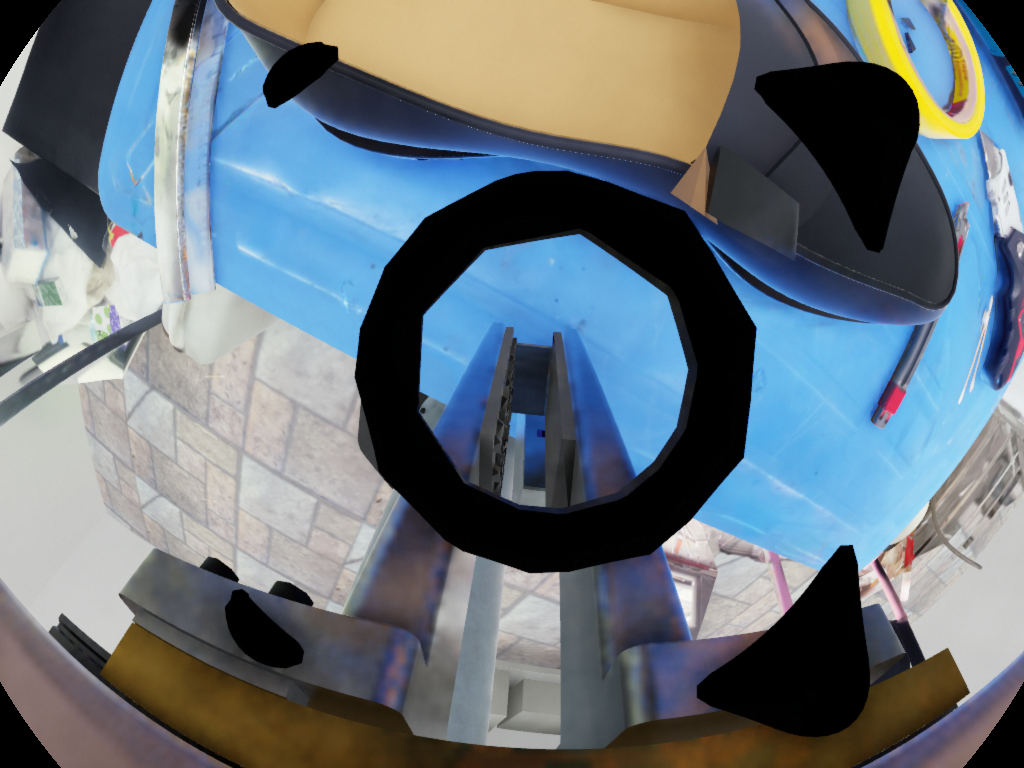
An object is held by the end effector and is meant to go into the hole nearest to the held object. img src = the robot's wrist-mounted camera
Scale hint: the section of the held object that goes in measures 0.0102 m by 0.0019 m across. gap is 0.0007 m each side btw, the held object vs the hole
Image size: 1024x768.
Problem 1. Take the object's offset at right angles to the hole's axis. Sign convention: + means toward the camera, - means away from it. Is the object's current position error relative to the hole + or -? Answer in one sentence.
The error is +.
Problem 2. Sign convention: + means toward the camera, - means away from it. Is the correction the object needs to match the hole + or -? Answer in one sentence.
The correction is -.
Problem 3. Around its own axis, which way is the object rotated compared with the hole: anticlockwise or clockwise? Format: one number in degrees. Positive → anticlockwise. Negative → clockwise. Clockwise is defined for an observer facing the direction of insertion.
-3
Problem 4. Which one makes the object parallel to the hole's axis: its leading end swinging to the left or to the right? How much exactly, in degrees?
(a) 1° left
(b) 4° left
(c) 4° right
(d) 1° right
b
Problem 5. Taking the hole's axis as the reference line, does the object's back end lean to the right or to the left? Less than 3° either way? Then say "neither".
left
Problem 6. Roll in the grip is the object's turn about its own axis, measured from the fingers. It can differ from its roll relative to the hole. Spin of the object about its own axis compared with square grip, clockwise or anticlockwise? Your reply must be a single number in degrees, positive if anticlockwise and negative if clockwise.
-2
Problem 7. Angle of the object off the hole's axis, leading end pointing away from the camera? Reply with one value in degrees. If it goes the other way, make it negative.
1
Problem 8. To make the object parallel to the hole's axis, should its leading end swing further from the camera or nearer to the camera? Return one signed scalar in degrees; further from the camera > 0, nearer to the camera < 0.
-1
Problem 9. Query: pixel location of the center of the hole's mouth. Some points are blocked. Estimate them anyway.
[561, 436]
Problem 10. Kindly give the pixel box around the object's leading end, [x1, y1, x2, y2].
[508, 411, 546, 417]
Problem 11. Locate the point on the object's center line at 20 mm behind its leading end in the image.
[534, 344]
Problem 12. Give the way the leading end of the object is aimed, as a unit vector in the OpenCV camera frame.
[-0.07, 0.89, 0.46]
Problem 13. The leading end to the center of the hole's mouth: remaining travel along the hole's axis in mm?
8 mm
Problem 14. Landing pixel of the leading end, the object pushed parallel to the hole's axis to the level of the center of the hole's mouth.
[522, 437]
